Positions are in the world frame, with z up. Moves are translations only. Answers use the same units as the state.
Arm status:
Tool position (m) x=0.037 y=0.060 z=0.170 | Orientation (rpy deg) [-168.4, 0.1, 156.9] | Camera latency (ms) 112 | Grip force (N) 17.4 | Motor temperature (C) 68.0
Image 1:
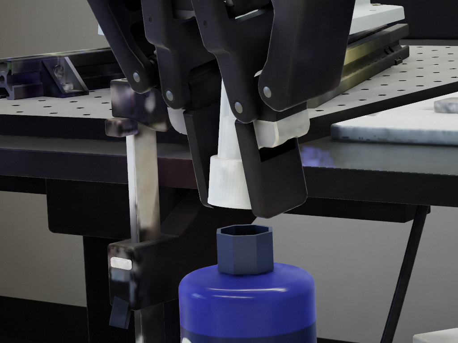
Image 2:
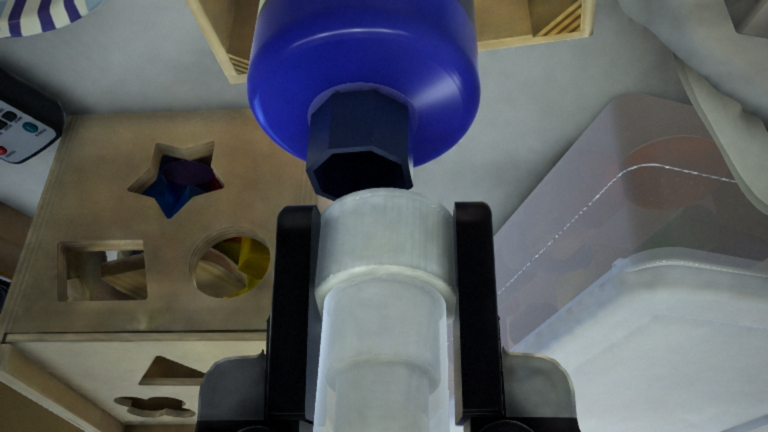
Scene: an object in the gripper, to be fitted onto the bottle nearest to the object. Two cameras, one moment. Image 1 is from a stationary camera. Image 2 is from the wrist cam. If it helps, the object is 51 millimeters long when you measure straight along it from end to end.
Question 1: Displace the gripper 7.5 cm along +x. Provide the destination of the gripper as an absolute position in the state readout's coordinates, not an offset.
x=0.112 y=0.060 z=0.170
